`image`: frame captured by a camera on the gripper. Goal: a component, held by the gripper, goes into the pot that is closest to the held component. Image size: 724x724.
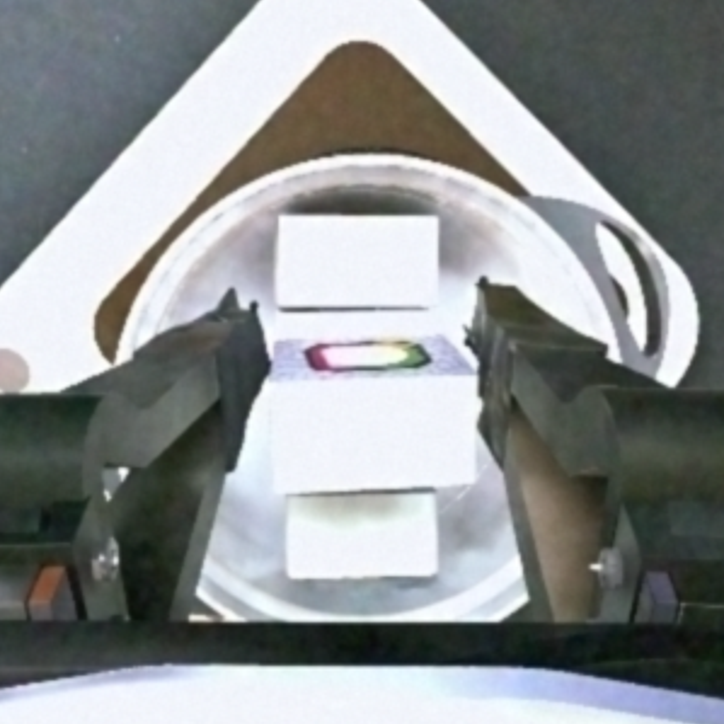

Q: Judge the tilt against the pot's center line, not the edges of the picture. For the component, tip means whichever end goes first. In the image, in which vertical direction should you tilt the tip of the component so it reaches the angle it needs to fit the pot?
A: Down
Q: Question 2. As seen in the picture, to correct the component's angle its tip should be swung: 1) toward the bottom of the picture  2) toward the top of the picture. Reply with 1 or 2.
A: 1
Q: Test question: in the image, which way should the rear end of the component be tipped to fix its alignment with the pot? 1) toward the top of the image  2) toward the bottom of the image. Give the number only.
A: 1
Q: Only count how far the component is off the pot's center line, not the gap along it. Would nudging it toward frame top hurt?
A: Yes
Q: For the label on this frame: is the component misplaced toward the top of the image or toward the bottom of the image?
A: Top
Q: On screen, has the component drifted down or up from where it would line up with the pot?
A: Up
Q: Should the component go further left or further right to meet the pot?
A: right
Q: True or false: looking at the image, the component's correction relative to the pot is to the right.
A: True
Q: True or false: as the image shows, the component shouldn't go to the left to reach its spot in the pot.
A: True
